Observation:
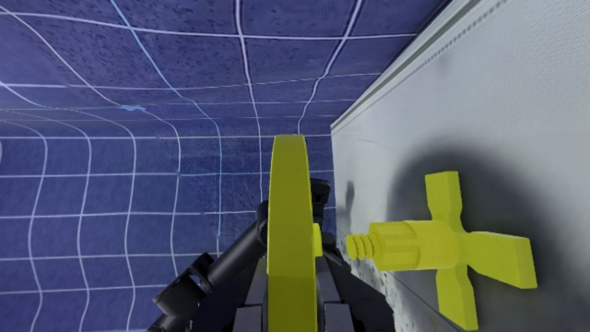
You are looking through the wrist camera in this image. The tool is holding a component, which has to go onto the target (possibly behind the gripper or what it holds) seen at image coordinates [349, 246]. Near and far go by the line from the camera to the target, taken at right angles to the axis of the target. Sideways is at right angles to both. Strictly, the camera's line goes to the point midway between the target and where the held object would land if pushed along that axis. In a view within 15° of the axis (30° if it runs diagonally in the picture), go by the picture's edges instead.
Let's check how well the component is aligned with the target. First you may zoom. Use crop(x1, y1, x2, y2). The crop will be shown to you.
crop(270, 190, 380, 300)
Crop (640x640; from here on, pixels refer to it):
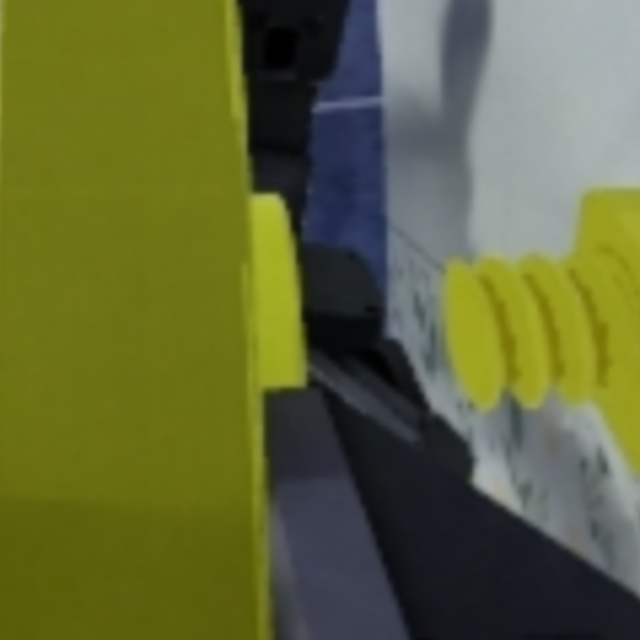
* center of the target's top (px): (464, 329)
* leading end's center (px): (286, 338)
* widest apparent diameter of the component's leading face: 301 px
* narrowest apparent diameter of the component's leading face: 31 px
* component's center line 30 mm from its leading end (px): (81, 344)
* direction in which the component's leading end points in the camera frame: [1.00, -0.02, 0.02]
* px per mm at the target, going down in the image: 7.1
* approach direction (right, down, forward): [1.00, -0.01, 0.08]
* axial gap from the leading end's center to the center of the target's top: 27.4 mm
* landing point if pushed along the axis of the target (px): (469, 332)
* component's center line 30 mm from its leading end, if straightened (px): (81, 346)

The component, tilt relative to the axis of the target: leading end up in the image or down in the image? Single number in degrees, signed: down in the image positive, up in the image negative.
0.6

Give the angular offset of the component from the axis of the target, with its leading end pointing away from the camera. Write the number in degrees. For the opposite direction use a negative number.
-3.5

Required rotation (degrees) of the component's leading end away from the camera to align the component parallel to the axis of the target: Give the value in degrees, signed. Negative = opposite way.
3.5

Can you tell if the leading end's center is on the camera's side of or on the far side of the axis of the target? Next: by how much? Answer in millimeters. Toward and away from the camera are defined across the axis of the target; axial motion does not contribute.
Can't tell exactly from this view: somewhere between 8.0 mm to the camera's side and 4.0 mm to the far side. I'd look again from closer, or from another side.
